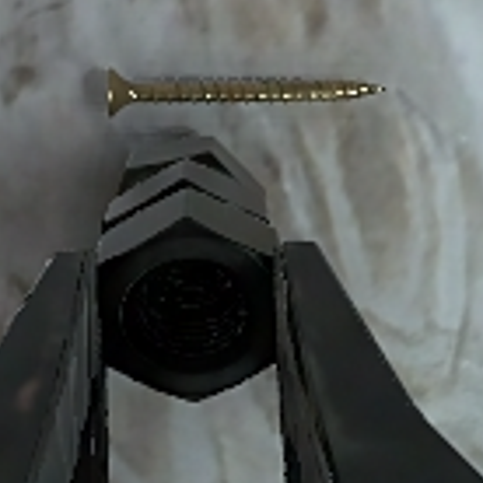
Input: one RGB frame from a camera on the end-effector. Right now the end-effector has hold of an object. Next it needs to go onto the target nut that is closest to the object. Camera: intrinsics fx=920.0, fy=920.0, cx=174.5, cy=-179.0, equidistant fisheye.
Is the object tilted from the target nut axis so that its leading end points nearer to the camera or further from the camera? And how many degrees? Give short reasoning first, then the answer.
Leading end at [191, 275]
10 mm back along its center line: [190, 310]
If it were straight, that would be at [188, 307]
The difference has a component of 3.3 px further from the camera
At about 7.92 px/mm, that's 3.3 / 7.92 = 0.4 mm
Its tail end leans asin(0.4 / 10) = 2° that way, so its leading end points nearer to the camera
Final answer: 2° nearer
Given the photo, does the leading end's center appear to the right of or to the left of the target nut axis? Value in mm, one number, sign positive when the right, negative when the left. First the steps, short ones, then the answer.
Leading end at [191, 275], target nut at [186, 269]
Gap along the axis ≈ 2.5 mm
Pushed straight on, it lands at [192, 268]
Its miss has a component of 5.7 px to the right
Scale that way ≈ 8.13 px/mm
Offset = 5.7 / 8.13 = 0.7 mm
Final answer: 0.7
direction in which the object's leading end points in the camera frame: [0.03, 0.07, 1.00]
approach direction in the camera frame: [0.05, 0.11, 0.99]
